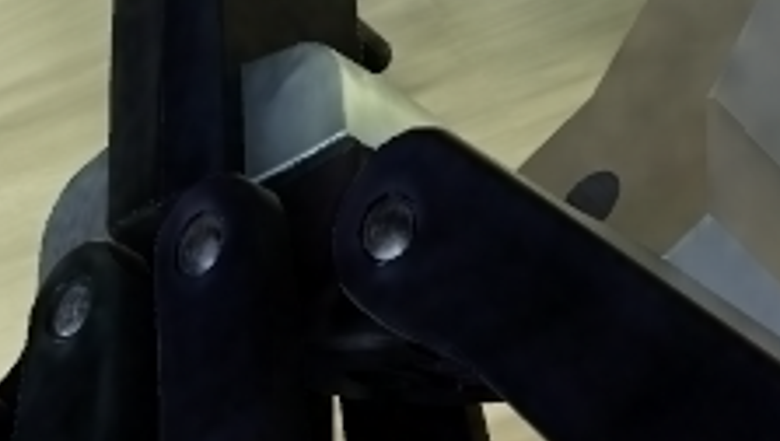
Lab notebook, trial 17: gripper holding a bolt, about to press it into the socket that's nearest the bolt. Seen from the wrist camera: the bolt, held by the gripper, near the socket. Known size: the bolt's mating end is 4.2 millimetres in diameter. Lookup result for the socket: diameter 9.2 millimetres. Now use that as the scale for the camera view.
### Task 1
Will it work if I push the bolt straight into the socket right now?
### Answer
Not yet. Swing the bolt's rear end 9 deg away from the camera, pivoting on its leading end. Move the bolt 0.46 cm up in the image. Then guide it straight in.
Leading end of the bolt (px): (381, 62)
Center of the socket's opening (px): (588, 203)
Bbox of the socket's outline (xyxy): [557, 170, 619, 237]
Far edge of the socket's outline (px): (572, 188)
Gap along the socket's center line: 3.13 cm
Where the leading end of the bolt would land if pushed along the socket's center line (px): (565, 236)
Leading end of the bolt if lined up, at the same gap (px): (407, 29)
